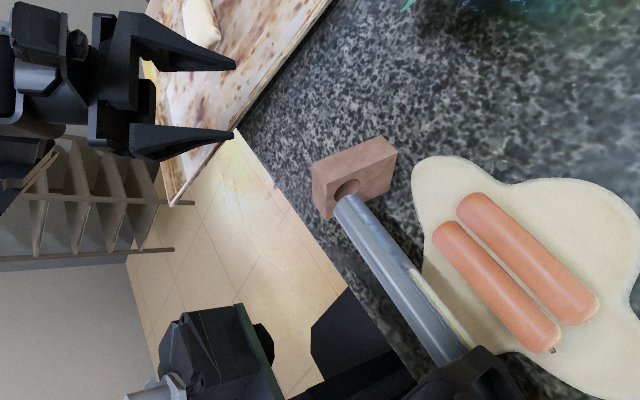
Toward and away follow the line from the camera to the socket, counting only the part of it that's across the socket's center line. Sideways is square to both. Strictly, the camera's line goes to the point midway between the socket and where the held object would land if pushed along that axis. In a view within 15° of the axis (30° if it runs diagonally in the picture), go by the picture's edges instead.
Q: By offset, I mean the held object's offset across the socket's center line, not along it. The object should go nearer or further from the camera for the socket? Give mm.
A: Further, 13.2 mm.

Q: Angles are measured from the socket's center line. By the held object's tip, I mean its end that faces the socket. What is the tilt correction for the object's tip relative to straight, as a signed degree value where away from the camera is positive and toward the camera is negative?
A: -8.3°

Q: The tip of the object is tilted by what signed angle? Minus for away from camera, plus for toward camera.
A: -8.3°

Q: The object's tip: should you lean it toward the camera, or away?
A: toward

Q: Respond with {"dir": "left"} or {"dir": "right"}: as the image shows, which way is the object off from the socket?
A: {"dir": "left"}

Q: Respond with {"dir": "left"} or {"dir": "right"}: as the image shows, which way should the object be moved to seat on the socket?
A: {"dir": "right"}
